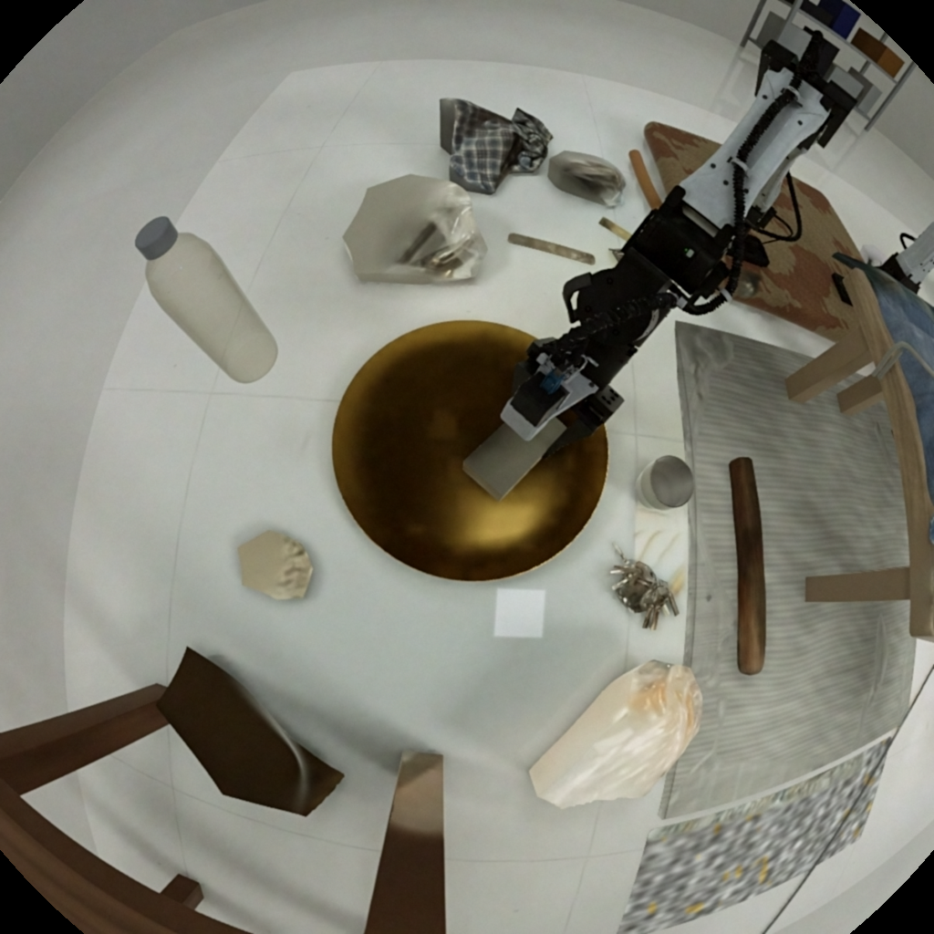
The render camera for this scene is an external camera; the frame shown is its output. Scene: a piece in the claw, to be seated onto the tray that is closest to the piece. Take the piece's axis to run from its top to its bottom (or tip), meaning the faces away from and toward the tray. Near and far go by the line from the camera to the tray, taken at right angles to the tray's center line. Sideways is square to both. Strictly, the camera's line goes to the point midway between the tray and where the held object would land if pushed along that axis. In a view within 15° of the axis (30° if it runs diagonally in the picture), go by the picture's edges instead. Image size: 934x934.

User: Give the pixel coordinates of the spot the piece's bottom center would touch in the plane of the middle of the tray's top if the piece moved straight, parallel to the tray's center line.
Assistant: x=513, y=453

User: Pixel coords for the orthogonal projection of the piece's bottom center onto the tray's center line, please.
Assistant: x=501, y=446

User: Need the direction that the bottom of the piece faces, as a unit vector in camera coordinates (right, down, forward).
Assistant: [-0.04, 0.27, 0.96]

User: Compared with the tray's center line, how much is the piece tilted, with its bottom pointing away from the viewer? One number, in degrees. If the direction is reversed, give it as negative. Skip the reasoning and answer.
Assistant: -1

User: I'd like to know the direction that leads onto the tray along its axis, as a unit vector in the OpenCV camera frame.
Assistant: [-0.03, 0.25, 0.97]

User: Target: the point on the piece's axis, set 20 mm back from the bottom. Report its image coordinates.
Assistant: x=516, y=447

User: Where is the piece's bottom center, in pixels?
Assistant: x=513, y=453
